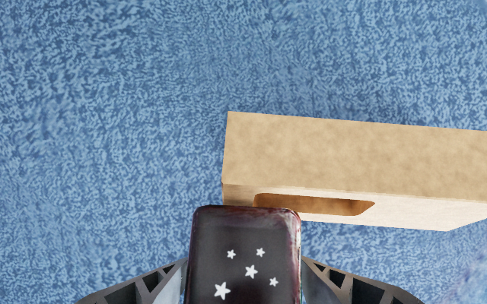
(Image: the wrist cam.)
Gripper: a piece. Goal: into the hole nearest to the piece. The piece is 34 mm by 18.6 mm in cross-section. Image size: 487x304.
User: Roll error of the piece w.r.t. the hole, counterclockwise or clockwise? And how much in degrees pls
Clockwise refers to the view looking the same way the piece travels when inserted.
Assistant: counterclockwise, 2°

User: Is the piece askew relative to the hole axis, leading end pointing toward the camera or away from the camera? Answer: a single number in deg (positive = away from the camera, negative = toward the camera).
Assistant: -1

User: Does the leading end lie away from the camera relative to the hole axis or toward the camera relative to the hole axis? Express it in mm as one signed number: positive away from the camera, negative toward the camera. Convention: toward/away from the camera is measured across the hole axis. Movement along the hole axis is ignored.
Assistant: 7.8

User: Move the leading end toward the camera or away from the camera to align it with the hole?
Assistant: toward
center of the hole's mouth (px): (310, 205)
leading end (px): (246, 212)
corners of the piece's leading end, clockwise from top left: (194, 203), (300, 208), (292, 220), (200, 216)
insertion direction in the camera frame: [0.07, -0.92, 0.39]
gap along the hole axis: 1.3 mm
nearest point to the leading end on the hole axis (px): (310, 209)
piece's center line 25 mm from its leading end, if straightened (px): (241, 293)
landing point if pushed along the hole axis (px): (247, 208)
